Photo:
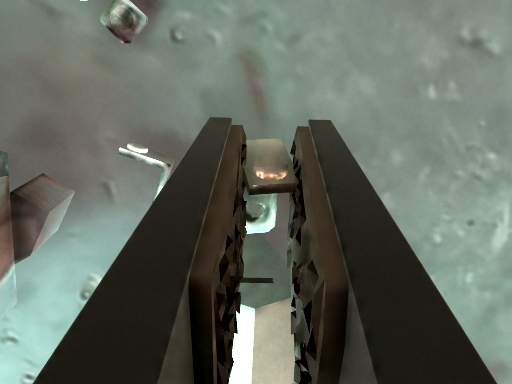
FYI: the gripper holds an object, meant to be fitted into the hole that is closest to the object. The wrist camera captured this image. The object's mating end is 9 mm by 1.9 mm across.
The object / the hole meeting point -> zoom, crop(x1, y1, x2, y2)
crop(150, 100, 420, 370)
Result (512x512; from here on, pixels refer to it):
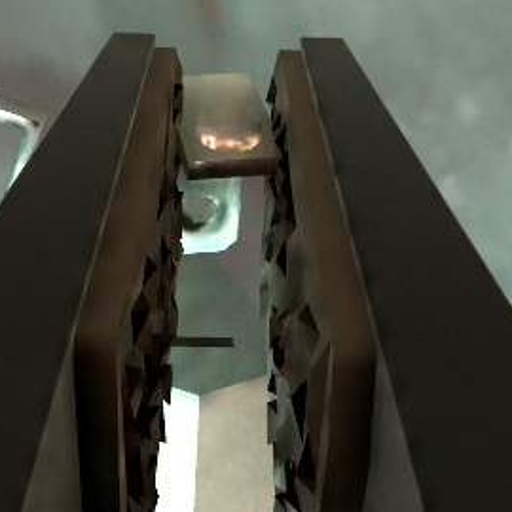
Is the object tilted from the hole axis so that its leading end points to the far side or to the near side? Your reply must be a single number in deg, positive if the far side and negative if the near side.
20
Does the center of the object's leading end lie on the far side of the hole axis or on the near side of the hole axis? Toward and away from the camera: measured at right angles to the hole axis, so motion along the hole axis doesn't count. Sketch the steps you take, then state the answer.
Leading end at (195, 246), hole at (195, 341)
Gap along the axis ≈ 13.9 mm
Pushed straight in, it lands at (190, 355)
Its miss has a component of 13.5 px to the near side
Scale that way ≈ 4.03 px/mm
Offset = 13.5 / 4.03 = 3.3 mm
So: Near side
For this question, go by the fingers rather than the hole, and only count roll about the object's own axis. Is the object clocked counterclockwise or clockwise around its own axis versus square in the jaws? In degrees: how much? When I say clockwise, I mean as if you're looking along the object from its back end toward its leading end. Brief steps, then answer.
Across its leading end, its midline runs from (157, 250) to (234, 243)
Square in the fingers, that would run from (156, 244) to (235, 249)
So it's rolled about 13° counterclockwise
So: 13° counterclockwise
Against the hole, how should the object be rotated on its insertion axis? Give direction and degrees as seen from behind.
Clockwise 9°
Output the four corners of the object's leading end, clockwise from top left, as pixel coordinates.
(155, 244), (232, 238), (235, 249), (158, 255)
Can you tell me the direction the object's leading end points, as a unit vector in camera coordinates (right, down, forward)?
[-0.06, 0.80, 0.59]
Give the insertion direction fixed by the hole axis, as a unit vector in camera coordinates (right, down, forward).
[-0.04, 0.96, 0.29]
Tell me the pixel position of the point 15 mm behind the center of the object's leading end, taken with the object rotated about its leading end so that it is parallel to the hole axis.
(201, 119)
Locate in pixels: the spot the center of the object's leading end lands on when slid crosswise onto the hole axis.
(200, 236)
